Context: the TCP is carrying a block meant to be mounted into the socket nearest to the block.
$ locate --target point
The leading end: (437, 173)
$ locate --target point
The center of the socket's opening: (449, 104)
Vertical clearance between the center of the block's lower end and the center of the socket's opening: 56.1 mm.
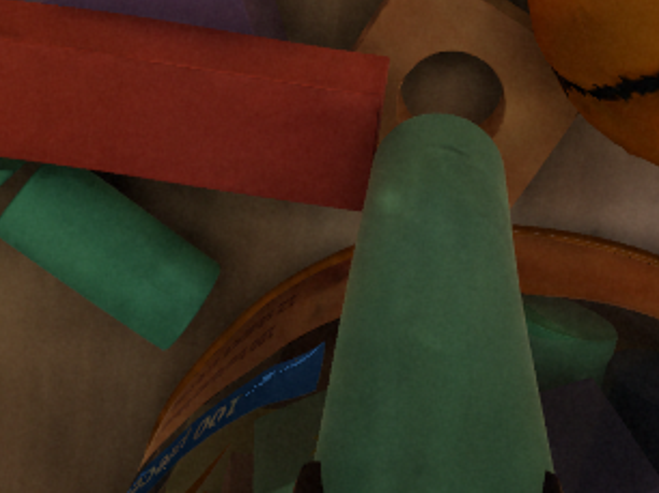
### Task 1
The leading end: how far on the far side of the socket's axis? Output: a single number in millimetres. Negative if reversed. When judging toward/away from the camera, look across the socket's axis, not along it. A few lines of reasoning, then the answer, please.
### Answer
Leading end at (437, 173), socket at (449, 104)
Gap along the axis ≈ 56.1 mm
Pushed straight in, it lands at (442, 98)
Its miss has a component of 6.0 px towards the camera
Scale that way ≈ 2.73 px/mm
Offset = 6.0 / 2.73 = 2.2 mm
So: -2.2

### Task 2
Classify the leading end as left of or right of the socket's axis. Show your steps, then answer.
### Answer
Leading end at (437, 173), socket at (449, 104)
Gap along the axis ≈ 56.1 mm
Pushed straight in, it lands at (442, 98)
Its miss has a component of 8.0 px left
Scale that way ≈ 2.93 px/mm
Offset = 8.0 / 2.93 = 2.7 mm
So: left

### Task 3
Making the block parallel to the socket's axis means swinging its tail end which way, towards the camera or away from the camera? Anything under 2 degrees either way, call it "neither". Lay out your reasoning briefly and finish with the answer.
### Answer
If it were straight, the block would be seen about 27° from end-on
It's seen about 26° from end-on
Its tail end leans 27 - 26 = 1° towards the camera, so its leading end points away from the camera
So: neither

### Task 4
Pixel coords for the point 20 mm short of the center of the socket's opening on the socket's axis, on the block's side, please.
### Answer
(449, 128)
